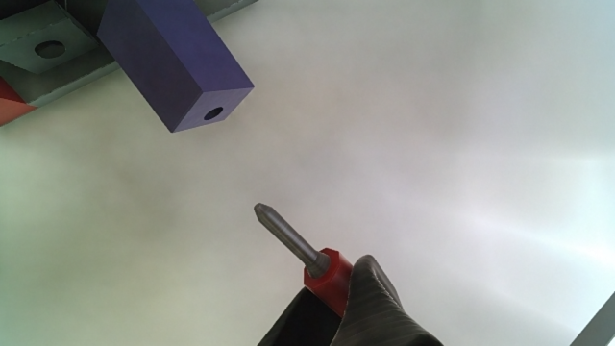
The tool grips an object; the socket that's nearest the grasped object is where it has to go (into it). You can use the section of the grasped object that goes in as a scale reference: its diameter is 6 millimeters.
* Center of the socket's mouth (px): (213, 113)
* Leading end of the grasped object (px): (256, 205)
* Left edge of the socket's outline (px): (204, 119)
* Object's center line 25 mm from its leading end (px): (305, 252)
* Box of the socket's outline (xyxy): [203, 106, 223, 120]
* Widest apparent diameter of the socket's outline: 22 px
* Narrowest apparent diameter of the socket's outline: 8 px
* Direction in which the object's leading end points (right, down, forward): [-0.61, -0.71, -0.37]
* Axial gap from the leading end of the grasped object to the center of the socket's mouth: 31.7 mm
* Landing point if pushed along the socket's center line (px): (193, 120)

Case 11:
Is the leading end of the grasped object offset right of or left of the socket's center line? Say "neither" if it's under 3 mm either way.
Left

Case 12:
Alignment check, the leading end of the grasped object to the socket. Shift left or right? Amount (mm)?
6.3 mm right

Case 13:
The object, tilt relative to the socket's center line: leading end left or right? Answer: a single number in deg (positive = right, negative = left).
-8

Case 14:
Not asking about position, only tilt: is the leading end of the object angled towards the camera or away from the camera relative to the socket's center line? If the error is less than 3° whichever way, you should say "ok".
Towards

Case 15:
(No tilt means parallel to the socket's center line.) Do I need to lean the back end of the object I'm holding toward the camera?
Yes.

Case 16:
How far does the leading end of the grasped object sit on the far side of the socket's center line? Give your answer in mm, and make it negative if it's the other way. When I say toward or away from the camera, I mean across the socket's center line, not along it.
-4.2
